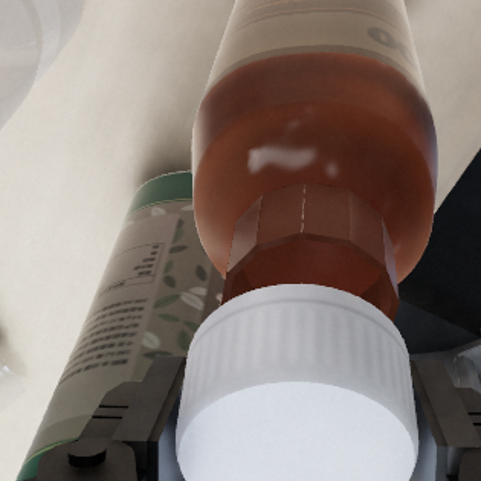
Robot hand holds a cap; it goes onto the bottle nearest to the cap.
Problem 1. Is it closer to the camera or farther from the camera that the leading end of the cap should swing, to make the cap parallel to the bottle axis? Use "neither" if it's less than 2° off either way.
farther
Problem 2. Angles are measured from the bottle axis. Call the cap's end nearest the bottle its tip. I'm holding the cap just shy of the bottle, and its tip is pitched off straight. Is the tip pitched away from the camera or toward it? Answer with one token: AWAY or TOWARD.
TOWARD
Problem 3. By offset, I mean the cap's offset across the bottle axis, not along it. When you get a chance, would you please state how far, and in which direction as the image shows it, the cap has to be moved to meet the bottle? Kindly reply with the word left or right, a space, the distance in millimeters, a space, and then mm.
right 1.4 mm
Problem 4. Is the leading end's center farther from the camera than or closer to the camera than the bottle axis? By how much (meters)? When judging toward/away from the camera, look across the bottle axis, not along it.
farther, 0.0039 m
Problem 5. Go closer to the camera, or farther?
Closer.
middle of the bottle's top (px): [308, 306]
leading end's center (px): [298, 361]
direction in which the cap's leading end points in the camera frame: [0.01, -0.56, 0.83]
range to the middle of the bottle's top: 15.6 cm
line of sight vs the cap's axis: 47.3°
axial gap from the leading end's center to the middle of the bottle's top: 0.0103 m
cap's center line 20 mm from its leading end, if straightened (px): [293, 450]
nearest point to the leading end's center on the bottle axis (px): [307, 344]
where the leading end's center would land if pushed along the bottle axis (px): [300, 322]
